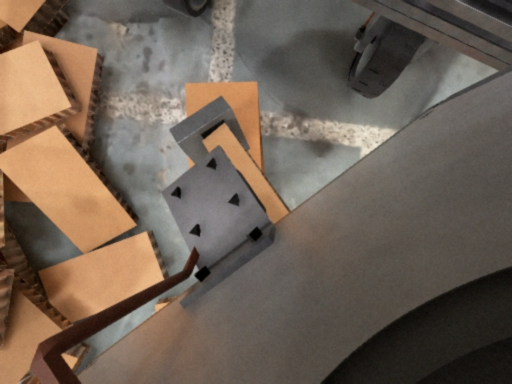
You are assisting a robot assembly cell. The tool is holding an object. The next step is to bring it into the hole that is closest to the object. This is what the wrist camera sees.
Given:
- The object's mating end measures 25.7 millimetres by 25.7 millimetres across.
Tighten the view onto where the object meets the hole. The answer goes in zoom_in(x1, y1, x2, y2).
zoom_in(190, 80, 310, 200)
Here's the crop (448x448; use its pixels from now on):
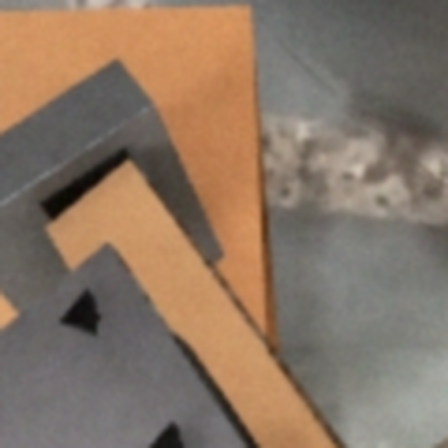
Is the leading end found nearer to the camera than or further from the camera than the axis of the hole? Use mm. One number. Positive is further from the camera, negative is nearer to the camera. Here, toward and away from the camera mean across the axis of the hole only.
0.3
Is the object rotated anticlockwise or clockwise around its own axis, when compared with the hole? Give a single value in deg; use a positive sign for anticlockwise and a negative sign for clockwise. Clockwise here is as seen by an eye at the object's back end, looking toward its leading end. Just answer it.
9.5
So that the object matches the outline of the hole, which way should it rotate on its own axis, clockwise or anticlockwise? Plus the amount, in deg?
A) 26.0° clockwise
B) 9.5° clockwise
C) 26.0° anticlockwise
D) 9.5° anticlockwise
B
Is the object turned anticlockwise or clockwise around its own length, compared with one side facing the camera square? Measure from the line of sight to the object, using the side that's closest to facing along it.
Anticlockwise
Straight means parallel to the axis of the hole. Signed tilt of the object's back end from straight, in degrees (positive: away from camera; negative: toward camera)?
-3.7°
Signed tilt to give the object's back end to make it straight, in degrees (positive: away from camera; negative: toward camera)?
+3.7°
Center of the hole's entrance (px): [105, 208]
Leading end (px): [116, 223]
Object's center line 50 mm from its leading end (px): [203, 357]
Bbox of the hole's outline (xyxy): [37, 143, 167, 267]
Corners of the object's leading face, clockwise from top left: [45, 227], [129, 158], [181, 219], [103, 282]
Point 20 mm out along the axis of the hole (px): [141, 258]
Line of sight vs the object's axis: 42.7°
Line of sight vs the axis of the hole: 45.3°
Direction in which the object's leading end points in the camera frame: [-0.46, -0.70, 0.55]
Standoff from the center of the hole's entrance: 5.8 mm
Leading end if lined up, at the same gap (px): [115, 222]
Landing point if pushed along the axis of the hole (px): [105, 209]
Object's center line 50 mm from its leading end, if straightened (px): [213, 361]
